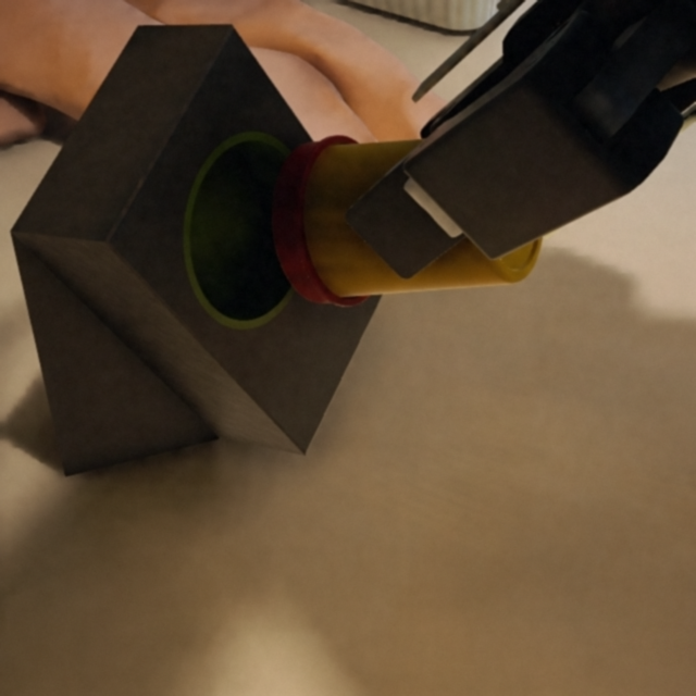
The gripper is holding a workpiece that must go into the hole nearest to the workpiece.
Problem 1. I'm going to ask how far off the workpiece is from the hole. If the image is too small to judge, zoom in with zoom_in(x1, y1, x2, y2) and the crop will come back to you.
zoom_in(70, 40, 460, 430)
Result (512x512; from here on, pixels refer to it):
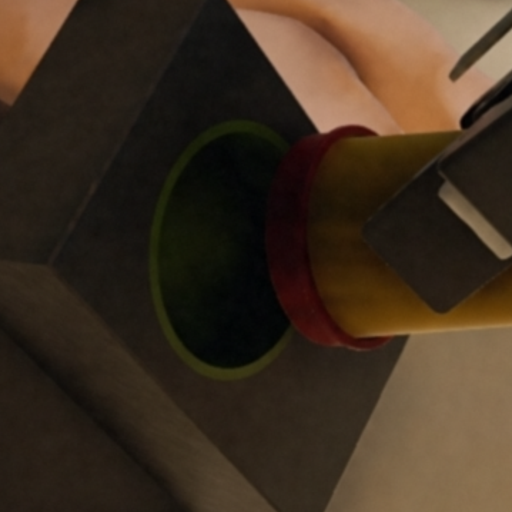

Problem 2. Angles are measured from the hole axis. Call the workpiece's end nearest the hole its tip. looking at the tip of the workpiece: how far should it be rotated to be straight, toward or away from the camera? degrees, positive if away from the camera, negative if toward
+4.0°

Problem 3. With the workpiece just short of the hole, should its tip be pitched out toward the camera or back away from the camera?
Back away from the camera

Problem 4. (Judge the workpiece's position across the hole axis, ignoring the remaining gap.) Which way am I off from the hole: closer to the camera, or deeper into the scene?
Deeper into the scene.

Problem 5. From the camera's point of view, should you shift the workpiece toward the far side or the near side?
The near side

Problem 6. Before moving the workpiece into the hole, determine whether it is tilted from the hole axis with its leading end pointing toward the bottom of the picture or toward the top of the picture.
down

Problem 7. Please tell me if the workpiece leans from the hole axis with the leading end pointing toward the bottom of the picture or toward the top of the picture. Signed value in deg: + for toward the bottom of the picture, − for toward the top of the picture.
8.0

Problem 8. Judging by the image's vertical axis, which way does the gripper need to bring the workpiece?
Down

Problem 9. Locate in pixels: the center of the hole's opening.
(238, 251)

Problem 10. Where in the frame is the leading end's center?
(323, 240)

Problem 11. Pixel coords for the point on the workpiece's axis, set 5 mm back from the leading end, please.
(344, 238)

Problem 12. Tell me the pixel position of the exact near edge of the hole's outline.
(158, 244)

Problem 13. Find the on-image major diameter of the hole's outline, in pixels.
237

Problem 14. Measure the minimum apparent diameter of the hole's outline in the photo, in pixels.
152

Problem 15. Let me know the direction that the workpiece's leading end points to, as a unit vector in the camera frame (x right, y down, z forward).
[-0.85, 0.01, 0.53]

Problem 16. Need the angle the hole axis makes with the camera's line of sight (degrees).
49.9

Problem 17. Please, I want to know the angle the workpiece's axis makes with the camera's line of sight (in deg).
56.8

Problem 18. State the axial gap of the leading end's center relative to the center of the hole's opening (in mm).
4.9

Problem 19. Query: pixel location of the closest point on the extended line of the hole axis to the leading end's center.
(258, 253)

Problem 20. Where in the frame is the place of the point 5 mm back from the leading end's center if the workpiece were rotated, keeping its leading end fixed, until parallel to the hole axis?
(343, 242)
